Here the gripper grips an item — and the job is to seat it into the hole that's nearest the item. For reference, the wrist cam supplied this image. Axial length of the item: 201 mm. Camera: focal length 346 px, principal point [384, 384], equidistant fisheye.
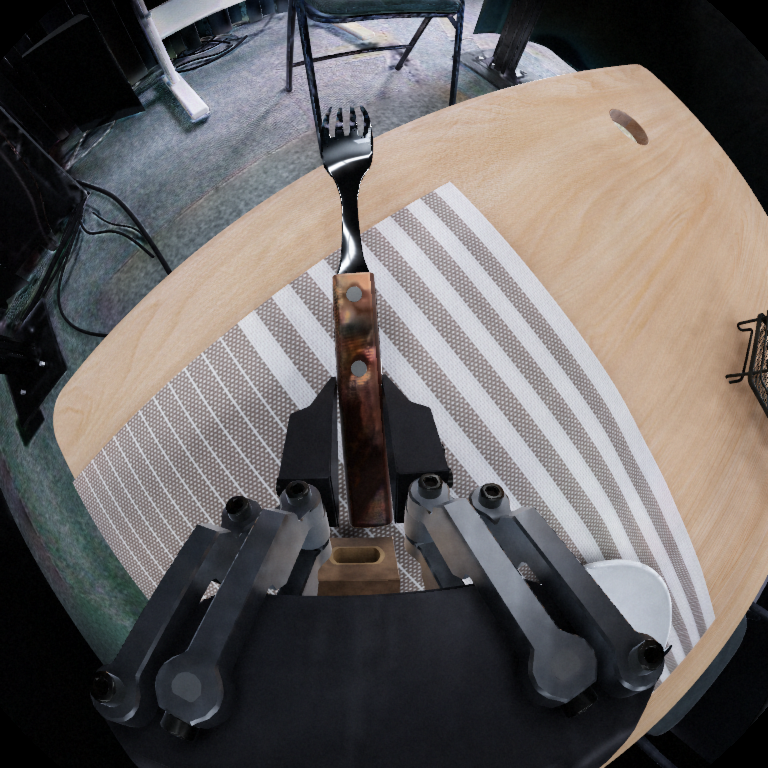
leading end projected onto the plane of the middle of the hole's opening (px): [371, 543]
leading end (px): [371, 525]

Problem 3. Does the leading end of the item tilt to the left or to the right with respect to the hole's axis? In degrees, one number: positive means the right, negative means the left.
3

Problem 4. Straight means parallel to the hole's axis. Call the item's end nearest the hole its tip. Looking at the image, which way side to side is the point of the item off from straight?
Right

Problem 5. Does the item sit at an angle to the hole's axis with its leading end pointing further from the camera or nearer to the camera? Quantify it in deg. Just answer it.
nearer, 4°

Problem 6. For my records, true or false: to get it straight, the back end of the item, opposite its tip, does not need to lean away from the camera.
True
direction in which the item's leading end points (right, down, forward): [0.06, 1.00, 0.07]
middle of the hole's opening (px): [356, 555]

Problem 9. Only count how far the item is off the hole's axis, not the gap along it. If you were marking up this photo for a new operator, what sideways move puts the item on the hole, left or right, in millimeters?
Left, 6.4 mm

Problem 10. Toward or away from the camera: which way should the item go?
Toward the camera
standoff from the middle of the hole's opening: 9.3 mm
